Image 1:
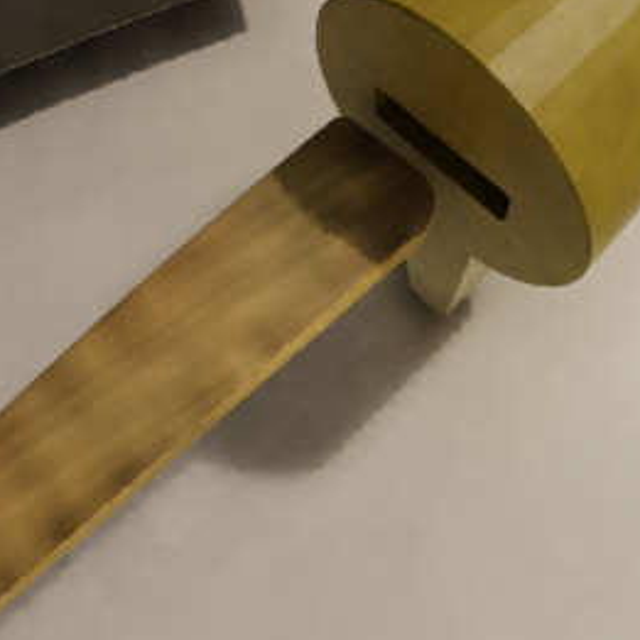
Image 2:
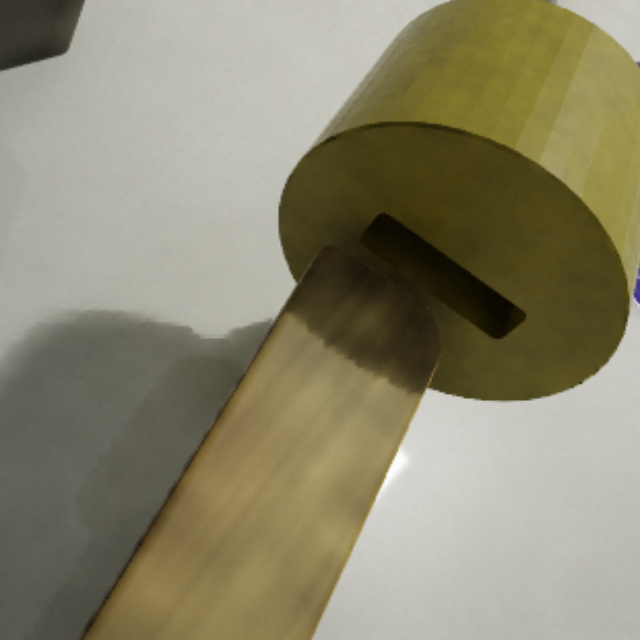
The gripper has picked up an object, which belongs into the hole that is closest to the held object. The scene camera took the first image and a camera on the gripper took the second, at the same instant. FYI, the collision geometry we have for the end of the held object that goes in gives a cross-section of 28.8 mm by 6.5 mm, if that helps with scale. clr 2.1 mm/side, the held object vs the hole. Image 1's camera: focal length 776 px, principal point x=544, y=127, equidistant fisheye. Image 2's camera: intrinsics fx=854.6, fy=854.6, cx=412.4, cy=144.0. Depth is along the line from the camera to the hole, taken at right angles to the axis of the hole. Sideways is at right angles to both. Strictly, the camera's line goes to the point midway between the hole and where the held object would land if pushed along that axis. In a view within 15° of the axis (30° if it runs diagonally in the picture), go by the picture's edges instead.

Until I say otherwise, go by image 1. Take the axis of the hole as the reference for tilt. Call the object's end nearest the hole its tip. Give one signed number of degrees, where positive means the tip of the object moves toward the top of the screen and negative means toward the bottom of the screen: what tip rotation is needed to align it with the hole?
3

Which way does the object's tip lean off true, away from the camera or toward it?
Away

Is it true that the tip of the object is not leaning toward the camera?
Yes

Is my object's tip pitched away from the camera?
Yes.

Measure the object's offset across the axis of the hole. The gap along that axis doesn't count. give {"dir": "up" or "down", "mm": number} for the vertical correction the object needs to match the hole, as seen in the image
{"dir": "down", "mm": 3.4}

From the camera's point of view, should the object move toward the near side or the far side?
Toward the near side.

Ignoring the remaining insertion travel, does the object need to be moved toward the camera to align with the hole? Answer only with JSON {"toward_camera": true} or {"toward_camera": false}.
{"toward_camera": true}

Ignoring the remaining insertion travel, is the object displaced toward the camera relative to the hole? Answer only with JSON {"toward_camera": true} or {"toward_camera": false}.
{"toward_camera": false}
